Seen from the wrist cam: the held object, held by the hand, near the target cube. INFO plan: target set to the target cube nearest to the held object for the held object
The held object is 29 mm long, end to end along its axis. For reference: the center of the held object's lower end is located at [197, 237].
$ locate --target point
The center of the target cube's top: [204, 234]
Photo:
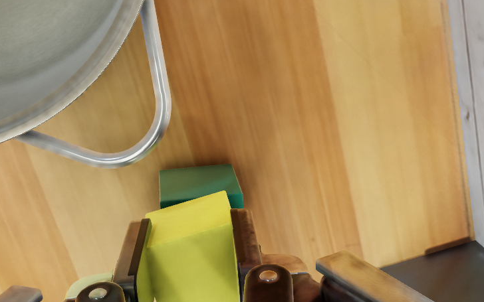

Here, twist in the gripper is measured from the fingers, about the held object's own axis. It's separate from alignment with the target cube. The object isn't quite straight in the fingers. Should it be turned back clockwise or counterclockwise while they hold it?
It should be turned back clockwise, 11 degrees.

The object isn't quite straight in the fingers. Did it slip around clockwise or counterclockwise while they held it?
It slipped around counterclockwise, 11 degrees.

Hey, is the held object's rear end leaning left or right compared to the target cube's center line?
Left

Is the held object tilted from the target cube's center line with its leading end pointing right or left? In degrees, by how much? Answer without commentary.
Right, 3 degrees

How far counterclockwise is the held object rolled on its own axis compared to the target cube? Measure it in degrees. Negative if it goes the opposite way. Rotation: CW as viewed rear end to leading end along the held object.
13

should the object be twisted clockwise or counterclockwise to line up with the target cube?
clockwise

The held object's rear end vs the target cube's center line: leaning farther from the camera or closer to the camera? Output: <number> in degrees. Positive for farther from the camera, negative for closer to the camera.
-6

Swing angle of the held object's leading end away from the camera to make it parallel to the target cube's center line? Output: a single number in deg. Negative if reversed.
-6

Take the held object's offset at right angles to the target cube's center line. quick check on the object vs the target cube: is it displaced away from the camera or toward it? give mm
toward the camera, 1 mm

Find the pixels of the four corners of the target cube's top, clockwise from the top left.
[159, 201], [243, 193], [246, 265], [165, 274]

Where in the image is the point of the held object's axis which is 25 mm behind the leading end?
[198, 271]

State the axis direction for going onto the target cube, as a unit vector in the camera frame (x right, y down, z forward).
[-0.14, -0.31, 0.94]

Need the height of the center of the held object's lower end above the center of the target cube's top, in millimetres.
3 mm

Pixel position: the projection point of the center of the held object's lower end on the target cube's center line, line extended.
[204, 238]

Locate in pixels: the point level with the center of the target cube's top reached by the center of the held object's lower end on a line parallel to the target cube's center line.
[196, 234]
